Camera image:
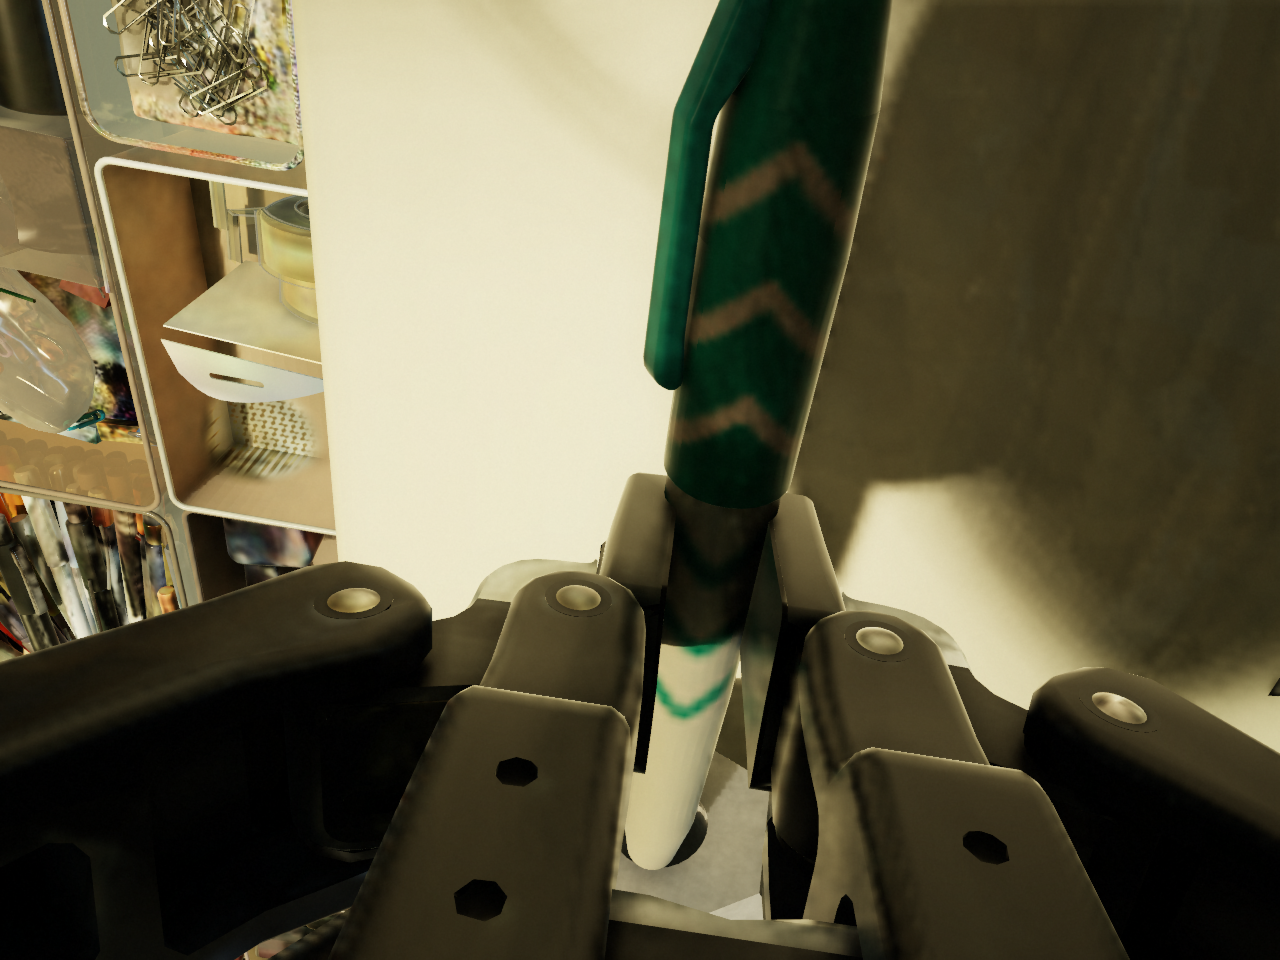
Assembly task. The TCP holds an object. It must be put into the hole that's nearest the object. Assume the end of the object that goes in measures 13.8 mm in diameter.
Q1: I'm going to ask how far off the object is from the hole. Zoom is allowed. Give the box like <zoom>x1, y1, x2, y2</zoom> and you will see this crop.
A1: <zoom>500, 630, 830, 960</zoom>
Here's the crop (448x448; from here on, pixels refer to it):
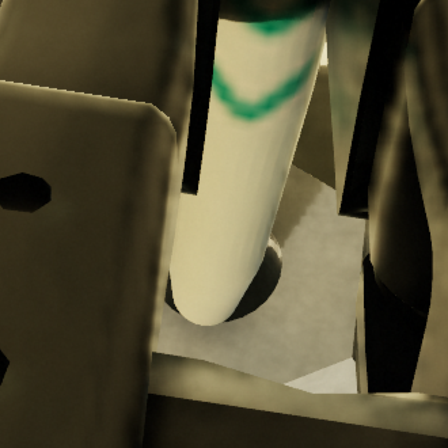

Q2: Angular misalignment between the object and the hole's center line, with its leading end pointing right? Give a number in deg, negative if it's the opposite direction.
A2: -12

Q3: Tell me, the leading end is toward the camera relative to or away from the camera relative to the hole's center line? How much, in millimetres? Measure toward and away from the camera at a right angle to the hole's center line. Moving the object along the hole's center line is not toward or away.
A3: 6 mm toward

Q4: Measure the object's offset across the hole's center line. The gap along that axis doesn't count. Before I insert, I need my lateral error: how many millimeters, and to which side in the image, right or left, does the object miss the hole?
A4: 2 mm, left

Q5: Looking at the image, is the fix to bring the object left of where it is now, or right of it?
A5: The fix is to bring it right.

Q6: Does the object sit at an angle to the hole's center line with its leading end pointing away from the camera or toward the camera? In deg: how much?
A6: 5° away

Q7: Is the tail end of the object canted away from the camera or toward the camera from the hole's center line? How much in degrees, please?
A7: 5° toward
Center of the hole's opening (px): (217, 263)
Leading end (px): (204, 296)
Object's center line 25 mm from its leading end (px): (228, 179)
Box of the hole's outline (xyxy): [153, 209, 282, 323]
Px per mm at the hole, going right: 7.3
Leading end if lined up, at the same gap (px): (215, 253)
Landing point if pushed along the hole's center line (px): (206, 307)
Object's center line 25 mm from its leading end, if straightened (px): (182, 170)
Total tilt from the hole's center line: 13°
